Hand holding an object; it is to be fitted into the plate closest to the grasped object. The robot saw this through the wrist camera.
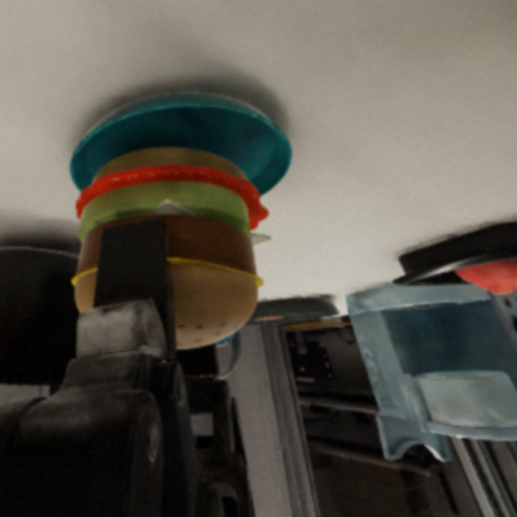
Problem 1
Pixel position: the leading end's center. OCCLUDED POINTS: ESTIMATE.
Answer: (173, 191)
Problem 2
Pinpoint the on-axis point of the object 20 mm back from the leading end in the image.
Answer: (171, 232)
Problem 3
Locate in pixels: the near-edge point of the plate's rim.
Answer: (178, 106)
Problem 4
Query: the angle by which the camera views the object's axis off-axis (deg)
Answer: 60
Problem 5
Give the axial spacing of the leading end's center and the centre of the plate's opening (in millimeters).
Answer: 5.4
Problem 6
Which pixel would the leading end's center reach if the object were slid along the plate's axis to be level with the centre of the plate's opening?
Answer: (172, 180)
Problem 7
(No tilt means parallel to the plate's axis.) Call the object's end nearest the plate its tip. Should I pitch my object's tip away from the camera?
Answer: No.
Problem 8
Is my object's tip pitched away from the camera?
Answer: Yes.
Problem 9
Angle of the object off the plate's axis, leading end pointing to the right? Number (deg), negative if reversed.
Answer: 5
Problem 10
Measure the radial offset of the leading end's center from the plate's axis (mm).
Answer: 4.7
